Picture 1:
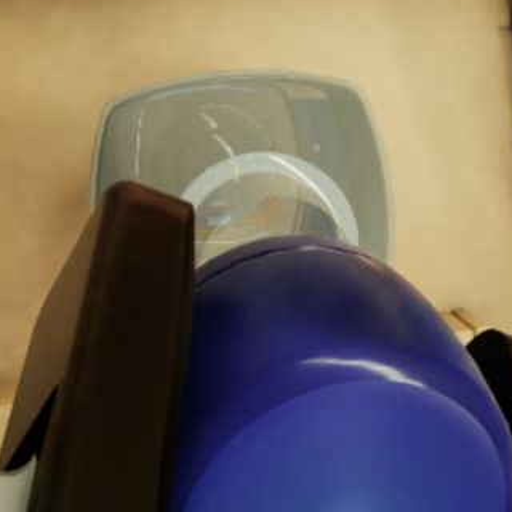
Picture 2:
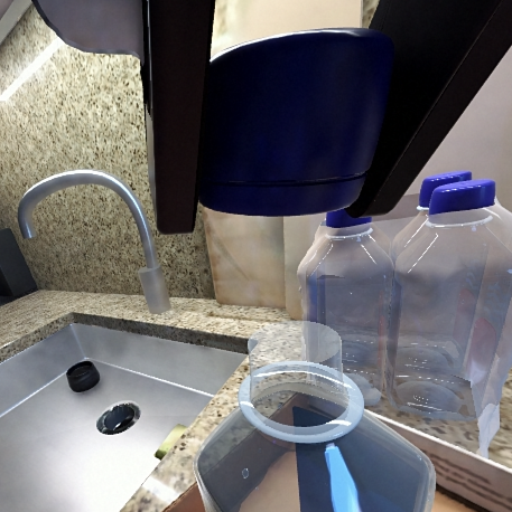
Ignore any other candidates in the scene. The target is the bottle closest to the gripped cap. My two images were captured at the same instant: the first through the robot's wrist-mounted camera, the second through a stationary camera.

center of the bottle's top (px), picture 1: [277, 275]
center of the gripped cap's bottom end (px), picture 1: [283, 372]
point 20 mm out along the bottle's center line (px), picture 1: [300, 312]
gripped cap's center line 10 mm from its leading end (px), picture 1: [307, 433]
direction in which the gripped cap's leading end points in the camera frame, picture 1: [-0.23, -0.25, 0.94]
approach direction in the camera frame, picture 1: [-0.16, -0.04, 0.99]
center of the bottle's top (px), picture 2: [292, 340]
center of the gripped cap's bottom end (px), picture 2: [271, 198]
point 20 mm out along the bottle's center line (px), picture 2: [287, 268]
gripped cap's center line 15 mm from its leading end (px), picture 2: [282, 107]
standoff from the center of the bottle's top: 36.3 mm
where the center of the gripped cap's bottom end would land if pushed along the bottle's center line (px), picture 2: [284, 349]
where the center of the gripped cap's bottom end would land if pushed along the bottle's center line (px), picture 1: [247, 285]

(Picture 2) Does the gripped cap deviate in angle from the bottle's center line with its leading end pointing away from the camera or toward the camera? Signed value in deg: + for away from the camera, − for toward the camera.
5

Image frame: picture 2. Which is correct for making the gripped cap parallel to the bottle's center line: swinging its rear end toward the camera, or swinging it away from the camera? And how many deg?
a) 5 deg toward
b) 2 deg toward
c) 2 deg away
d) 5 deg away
d

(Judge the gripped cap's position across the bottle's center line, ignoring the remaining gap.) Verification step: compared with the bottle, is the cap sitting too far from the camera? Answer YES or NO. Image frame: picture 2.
NO

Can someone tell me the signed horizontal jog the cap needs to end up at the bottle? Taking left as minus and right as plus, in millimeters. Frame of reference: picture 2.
+2.0 mm

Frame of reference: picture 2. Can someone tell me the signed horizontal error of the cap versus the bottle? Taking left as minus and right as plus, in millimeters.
-2.0 mm
